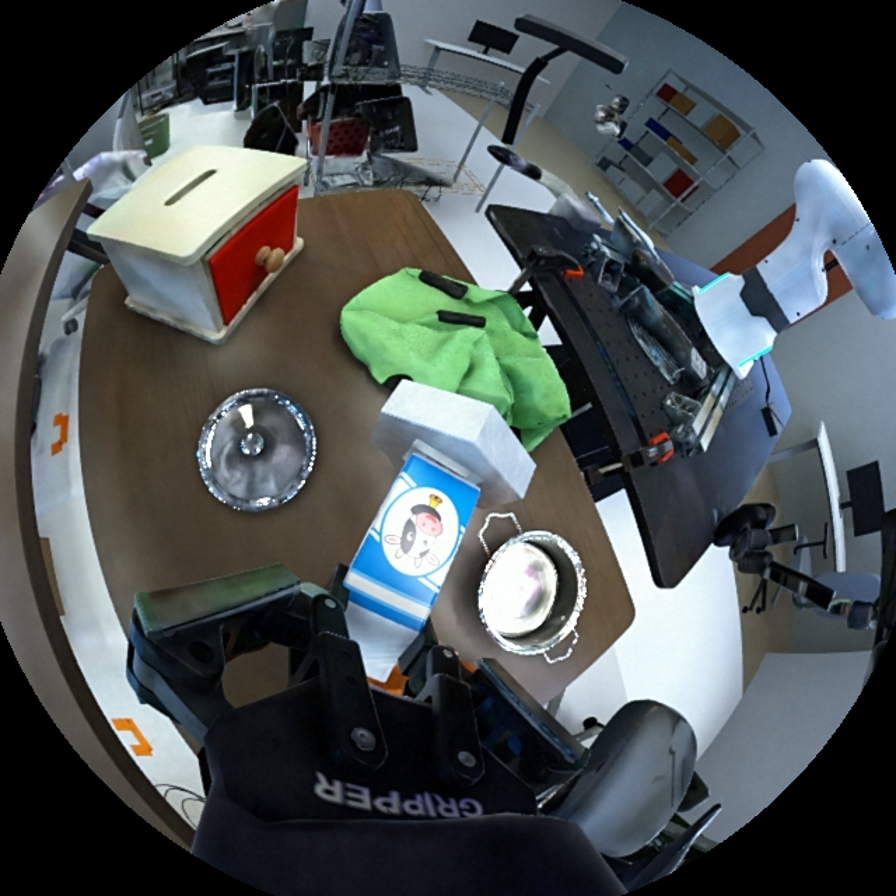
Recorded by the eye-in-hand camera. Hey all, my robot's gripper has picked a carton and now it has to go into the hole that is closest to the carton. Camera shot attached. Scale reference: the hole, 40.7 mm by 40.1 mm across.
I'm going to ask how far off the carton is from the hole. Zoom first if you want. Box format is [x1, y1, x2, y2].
[260, 360, 620, 720]
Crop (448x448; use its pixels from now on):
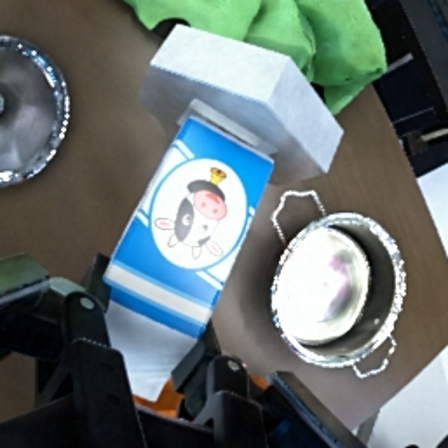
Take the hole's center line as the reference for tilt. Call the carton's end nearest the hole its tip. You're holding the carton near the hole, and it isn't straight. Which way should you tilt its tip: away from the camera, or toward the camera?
toward
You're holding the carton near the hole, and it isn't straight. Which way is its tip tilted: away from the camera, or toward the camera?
away
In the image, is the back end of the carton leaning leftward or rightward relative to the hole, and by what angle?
Rightward, 2°
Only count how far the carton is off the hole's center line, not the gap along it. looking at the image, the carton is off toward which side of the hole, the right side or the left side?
the right side
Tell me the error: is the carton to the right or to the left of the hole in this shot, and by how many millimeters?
To the right, 2.2 millimeters
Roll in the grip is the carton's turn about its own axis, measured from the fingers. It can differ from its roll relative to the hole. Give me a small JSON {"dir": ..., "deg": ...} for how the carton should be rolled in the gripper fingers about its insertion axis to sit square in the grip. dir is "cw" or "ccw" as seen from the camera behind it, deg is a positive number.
{"dir": "cw", "deg": 7}
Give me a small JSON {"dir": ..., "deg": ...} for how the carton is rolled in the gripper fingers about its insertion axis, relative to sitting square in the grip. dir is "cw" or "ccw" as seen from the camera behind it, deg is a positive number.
{"dir": "ccw", "deg": 7}
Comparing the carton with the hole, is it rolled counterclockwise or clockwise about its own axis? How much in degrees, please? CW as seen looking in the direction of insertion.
counterclockwise, 3 degrees
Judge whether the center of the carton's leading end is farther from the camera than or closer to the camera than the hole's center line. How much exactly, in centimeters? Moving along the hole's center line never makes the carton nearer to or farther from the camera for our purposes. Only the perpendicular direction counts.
Hard to tell from this view: somewhere between 0.50 cm closer and 0.50 cm farther. I'd look again from closer, or from another side.
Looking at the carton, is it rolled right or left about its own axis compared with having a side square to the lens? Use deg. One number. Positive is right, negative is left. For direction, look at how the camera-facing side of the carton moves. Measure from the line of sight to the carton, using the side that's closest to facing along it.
8
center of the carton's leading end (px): (220, 151)
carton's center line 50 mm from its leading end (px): (170, 255)
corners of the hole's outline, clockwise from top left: (194, 97), (279, 150), (245, 165), (175, 122)
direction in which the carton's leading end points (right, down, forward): [0.38, -0.77, 0.52]
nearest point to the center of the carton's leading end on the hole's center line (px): (215, 149)
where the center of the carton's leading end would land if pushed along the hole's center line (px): (227, 137)
